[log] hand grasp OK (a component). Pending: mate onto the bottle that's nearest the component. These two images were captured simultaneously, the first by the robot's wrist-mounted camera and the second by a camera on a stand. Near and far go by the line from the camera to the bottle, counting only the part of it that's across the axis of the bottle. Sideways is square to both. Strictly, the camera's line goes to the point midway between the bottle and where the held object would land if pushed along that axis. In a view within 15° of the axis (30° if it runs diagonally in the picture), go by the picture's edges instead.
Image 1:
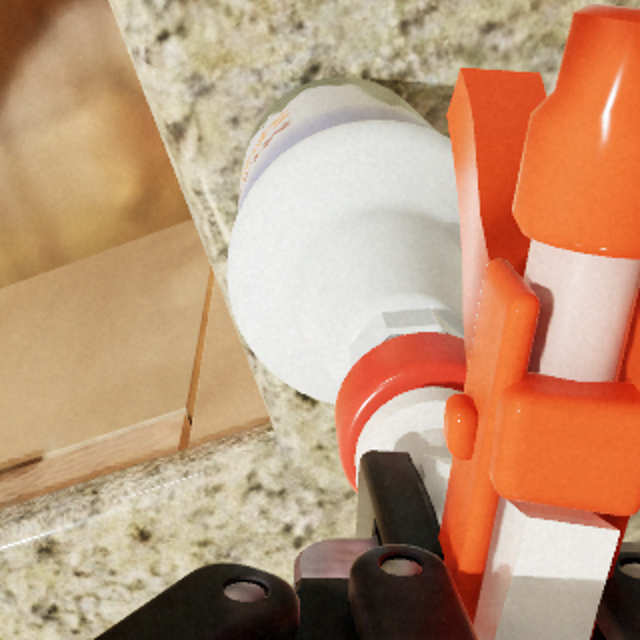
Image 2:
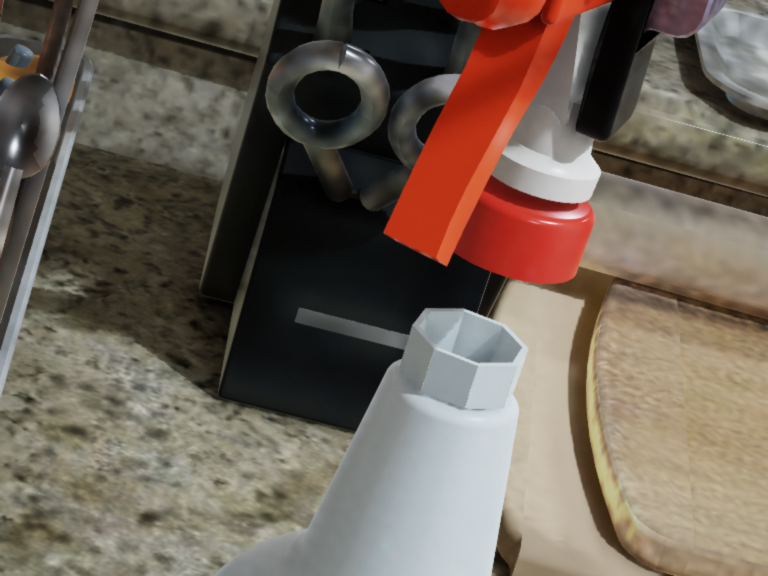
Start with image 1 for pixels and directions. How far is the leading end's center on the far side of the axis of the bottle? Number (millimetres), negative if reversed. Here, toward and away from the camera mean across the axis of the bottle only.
-5
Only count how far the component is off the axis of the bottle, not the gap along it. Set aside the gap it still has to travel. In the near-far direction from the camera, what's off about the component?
It's too near the camera.
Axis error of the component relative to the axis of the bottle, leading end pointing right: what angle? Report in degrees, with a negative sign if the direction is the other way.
+1
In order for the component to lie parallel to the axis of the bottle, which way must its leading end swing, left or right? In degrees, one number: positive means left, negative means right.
+1
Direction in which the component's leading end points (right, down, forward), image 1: [0.05, -0.41, 0.91]
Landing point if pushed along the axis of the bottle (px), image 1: (404, 365)
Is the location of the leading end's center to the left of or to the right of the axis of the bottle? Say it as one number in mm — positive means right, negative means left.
-1
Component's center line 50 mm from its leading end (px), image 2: (577, 40)
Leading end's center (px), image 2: (505, 248)
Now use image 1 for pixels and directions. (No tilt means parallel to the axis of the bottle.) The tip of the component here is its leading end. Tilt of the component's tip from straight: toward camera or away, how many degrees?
Toward, 2°
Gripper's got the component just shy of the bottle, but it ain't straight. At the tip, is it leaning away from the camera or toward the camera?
Toward
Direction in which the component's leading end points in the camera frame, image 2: [-0.29, 0.88, 0.38]
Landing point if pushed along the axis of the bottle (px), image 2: (473, 346)
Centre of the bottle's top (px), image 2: (470, 336)
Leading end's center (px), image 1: (421, 412)
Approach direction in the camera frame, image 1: [0.04, -0.37, 0.93]
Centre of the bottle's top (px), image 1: (414, 383)
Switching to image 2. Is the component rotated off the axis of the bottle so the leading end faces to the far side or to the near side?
Near side
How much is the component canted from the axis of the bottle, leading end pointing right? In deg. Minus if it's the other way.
-1
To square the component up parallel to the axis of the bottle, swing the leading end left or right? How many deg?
Right, 1°
